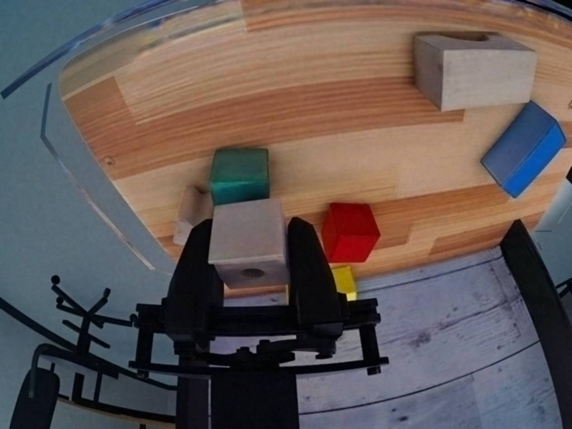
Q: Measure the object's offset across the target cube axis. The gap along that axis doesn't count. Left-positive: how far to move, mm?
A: 6.6 mm
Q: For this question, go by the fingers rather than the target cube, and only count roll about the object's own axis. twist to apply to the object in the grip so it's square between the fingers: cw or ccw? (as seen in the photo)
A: cw
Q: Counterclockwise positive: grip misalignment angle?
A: +9°
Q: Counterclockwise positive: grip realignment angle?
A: -9°
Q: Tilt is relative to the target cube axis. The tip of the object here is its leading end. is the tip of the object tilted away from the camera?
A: no
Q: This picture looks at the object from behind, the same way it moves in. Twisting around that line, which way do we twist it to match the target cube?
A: Clockwise.
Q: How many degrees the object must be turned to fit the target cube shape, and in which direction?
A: 10° clockwise
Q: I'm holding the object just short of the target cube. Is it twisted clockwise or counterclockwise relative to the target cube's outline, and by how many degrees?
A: Counterclockwise, 10 degrees.
